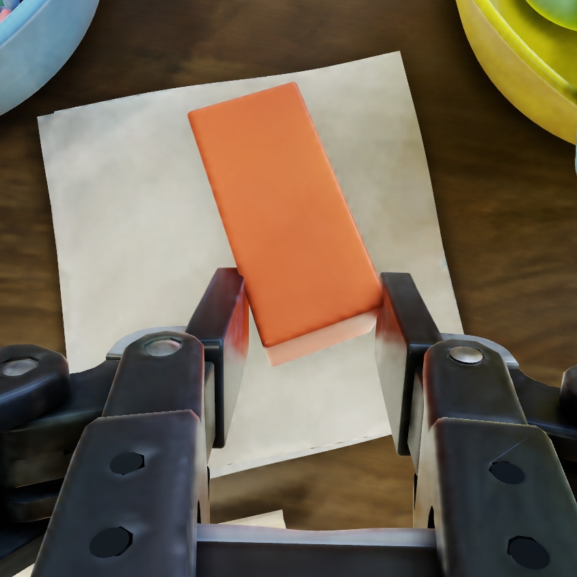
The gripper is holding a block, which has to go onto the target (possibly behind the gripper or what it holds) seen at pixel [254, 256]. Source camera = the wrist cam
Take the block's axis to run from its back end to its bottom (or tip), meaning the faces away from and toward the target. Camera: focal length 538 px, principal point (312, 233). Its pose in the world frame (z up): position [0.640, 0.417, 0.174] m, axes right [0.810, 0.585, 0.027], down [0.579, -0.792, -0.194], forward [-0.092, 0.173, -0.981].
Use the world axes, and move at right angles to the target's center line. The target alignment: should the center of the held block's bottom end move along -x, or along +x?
-x
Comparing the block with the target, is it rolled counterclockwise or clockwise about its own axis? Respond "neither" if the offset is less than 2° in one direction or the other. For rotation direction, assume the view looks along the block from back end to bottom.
counterclockwise
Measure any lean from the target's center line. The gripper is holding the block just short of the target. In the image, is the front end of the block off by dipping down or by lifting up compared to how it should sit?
down
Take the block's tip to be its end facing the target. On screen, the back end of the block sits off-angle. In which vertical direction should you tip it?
Down
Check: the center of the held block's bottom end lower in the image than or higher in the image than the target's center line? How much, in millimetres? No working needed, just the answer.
1 mm lower
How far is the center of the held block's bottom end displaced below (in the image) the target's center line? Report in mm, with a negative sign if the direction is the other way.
1
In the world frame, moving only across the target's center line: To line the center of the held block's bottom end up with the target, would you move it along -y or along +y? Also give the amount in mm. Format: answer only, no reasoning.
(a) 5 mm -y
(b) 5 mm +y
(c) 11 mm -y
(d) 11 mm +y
a
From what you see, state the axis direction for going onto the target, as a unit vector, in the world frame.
[0.00, 0.00, -1.00]
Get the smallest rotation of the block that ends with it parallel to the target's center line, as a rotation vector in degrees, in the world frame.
[8, 6, 0]
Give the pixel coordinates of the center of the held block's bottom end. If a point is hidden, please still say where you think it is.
(285, 247)
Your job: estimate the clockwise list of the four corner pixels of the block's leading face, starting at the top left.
(206, 171), (296, 144), (372, 331), (271, 368)
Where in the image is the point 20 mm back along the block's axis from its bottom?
(282, 219)
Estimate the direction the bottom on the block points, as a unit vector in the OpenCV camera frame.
[-0.02, 0.36, 0.93]
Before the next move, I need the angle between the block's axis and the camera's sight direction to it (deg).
20
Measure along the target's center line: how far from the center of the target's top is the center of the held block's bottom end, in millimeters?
Unclear from nearly end-on: roughly 9 to 27 mm. A side view would settle it.
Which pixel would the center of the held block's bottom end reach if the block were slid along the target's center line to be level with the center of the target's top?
(286, 259)
